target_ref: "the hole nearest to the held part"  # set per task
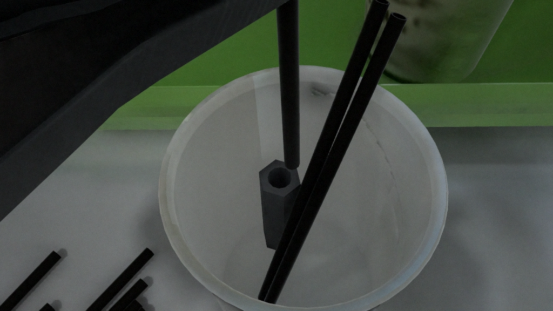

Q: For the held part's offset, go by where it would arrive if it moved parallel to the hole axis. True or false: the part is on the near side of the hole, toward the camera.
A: True
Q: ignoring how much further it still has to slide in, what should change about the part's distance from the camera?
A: make it farther
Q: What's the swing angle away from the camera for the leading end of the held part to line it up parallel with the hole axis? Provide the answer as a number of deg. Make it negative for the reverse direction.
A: -1
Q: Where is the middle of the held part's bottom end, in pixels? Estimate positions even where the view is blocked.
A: (292, 163)
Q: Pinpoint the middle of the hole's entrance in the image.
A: (279, 177)
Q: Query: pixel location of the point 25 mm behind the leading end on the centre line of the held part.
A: (290, 110)
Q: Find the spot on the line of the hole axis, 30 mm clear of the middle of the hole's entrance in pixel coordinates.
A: (278, 123)
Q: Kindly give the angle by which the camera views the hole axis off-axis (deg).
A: 29
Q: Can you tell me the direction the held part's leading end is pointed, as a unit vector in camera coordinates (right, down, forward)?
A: [0.04, 0.51, 0.86]
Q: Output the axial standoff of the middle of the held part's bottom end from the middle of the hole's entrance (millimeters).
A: 21.1
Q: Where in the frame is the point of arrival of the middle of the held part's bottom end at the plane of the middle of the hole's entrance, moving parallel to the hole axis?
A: (291, 197)
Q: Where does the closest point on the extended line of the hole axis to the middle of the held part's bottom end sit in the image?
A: (279, 141)
